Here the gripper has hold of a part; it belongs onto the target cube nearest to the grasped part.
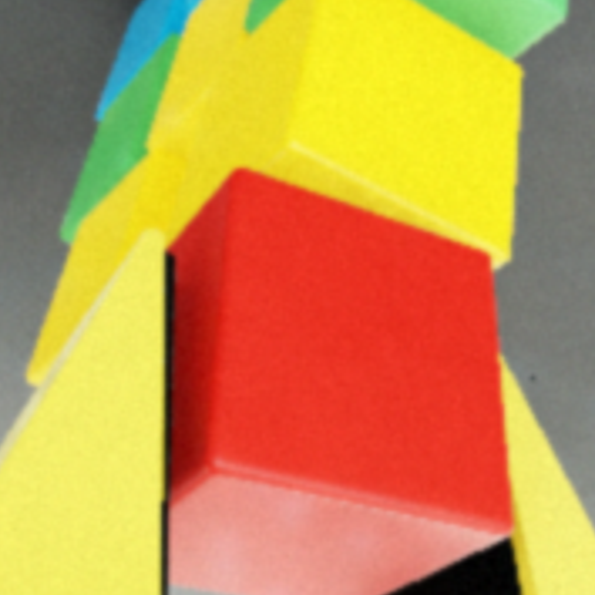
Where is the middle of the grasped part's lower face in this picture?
[301, 274]

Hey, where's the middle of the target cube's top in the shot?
[328, 259]

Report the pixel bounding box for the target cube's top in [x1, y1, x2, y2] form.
[155, 142, 515, 349]

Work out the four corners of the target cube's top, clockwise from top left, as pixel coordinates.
[155, 256], [285, 142], [515, 263], [362, 349]

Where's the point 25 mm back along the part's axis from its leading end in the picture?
[291, 502]

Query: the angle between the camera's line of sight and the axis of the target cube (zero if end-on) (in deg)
58.6 deg

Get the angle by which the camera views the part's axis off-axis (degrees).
58.6 deg

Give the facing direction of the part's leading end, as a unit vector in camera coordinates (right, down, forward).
[0.00, -0.79, 0.62]

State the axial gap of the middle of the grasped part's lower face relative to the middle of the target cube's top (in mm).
5.5 mm

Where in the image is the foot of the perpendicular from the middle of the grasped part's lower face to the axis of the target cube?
[321, 301]

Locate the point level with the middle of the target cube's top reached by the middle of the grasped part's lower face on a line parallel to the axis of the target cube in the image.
[309, 232]

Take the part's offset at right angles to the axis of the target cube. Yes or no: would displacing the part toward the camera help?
No

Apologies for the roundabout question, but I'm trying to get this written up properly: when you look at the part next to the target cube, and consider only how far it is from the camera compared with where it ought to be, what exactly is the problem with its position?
It's too close to the camera

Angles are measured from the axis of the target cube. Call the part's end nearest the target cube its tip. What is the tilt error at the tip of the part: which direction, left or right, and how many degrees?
Left, 7.7°

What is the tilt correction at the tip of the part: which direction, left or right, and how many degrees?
Right, 7.7°

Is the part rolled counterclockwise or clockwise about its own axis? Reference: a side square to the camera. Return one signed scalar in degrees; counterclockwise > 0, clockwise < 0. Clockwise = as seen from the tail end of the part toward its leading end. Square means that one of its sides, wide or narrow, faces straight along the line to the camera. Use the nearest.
-27.1

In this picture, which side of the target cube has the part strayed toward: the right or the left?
It has strayed toward the left.

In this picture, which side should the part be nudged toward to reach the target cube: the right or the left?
It should be nudged toward the right.

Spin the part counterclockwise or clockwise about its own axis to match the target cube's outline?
Clockwise

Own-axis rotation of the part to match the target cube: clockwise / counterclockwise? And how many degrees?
Clockwise, 3.6 deg

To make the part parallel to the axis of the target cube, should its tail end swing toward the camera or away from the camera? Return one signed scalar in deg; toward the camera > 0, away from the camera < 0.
-1.3

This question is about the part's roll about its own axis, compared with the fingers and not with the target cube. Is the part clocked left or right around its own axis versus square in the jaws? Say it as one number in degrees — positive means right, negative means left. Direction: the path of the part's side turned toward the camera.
-1.9

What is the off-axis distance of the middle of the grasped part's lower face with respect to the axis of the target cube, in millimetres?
5.6 mm
